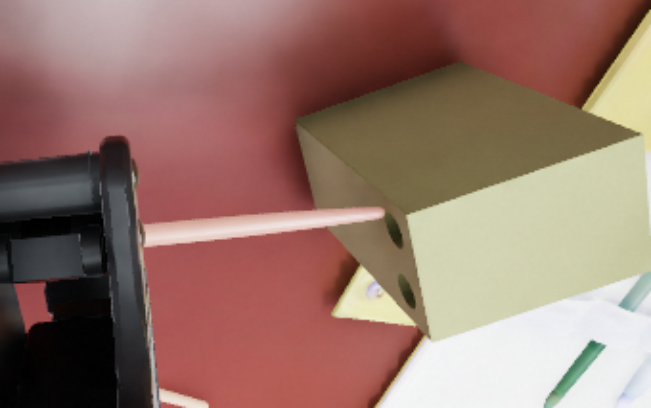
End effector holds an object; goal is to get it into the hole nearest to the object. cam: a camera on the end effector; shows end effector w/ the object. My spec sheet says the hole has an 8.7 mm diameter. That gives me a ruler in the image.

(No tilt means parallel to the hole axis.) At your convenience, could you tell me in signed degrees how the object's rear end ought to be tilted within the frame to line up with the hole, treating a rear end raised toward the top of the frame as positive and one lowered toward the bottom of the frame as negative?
-13.5°
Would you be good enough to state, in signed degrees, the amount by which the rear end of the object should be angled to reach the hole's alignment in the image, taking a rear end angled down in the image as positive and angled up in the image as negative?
+13.5°
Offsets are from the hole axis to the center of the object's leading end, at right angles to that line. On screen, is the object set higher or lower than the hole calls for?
higher
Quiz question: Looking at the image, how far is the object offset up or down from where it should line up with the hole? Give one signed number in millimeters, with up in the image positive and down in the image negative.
+5 mm
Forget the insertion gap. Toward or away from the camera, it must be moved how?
Away from the camera
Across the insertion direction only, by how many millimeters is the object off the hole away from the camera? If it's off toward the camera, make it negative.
-2 mm
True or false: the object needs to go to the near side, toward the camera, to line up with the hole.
False
